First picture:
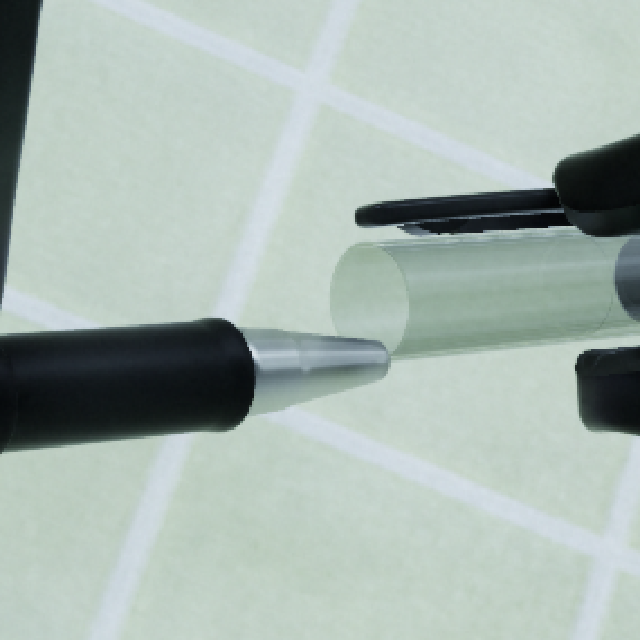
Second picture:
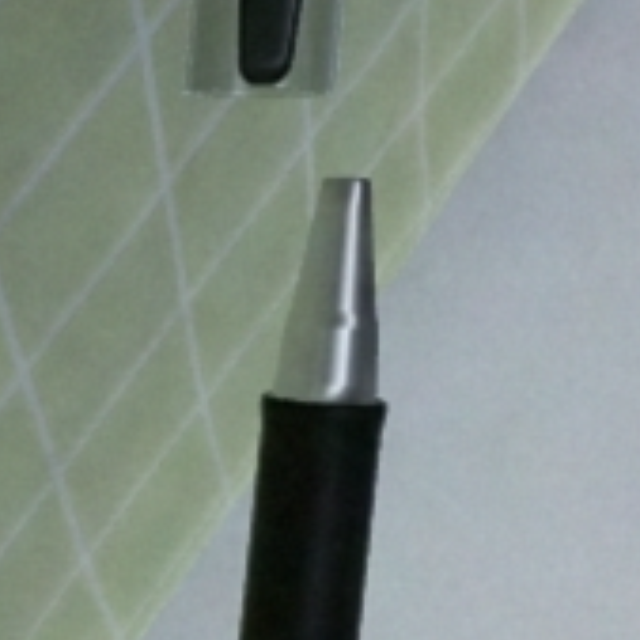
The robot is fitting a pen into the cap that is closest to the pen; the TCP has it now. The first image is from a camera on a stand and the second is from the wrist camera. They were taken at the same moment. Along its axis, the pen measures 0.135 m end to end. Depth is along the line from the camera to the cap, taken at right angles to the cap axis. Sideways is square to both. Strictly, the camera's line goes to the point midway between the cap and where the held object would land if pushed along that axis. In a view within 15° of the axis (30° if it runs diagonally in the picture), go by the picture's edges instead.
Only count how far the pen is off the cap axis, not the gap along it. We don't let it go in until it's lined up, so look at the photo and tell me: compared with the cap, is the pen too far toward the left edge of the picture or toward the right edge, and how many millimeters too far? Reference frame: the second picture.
Toward the right edge, 6 mm

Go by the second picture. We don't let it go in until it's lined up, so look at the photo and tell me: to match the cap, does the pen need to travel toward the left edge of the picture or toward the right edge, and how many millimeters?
Toward the left edge, 6 mm

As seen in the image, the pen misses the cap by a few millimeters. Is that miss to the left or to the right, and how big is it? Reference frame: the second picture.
To the right, 6 mm

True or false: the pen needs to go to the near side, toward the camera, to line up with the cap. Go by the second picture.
True

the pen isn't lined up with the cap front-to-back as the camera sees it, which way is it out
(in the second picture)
back, away from the camera
